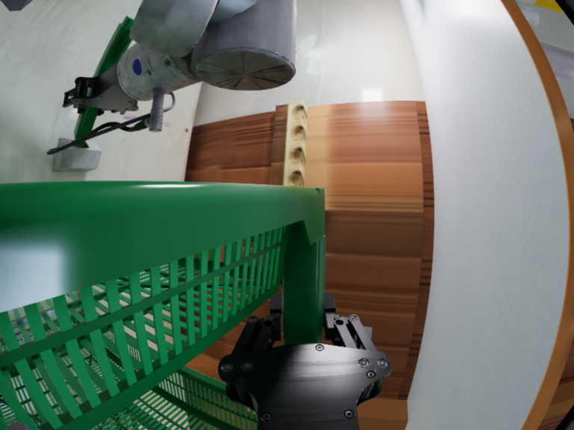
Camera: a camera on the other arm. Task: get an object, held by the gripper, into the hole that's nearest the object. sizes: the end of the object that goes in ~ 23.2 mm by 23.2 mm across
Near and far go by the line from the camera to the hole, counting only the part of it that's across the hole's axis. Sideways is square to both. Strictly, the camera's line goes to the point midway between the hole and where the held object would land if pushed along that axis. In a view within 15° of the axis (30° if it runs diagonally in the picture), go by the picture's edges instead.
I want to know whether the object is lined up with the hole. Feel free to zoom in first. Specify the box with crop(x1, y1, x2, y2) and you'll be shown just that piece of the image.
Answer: crop(30, 70, 130, 170)
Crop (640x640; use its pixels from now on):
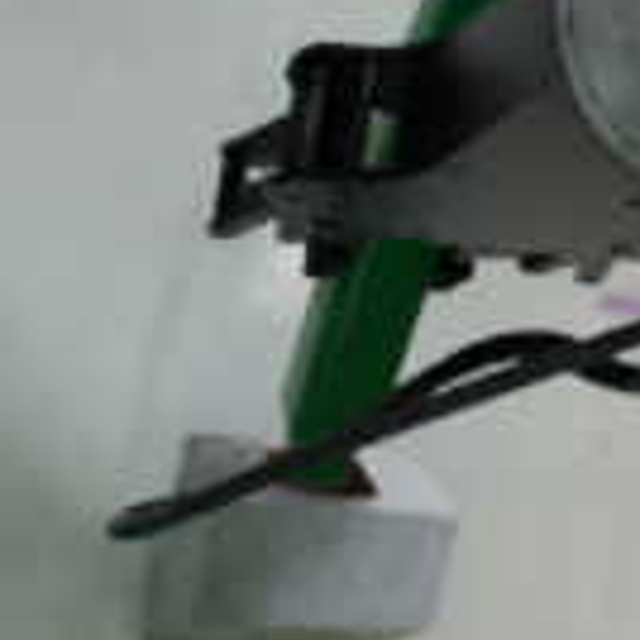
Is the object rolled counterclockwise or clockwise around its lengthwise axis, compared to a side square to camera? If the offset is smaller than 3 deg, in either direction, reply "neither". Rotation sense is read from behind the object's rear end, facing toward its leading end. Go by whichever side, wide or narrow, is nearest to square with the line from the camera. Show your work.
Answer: Across its leading end, its midline runs from (283, 465) to (344, 468)
Square to the camera, that would run from (283, 459) to (344, 475)
So it's rolled about 19° counterclockwise
So: counterclockwise
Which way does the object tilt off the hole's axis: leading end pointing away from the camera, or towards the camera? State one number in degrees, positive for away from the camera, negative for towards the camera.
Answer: 14
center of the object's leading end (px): (314, 467)
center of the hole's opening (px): (320, 473)
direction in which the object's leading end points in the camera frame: [-0.64, 0.66, 0.39]
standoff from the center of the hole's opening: 5.2 mm
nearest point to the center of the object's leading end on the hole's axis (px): (326, 452)
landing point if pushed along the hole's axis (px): (308, 487)
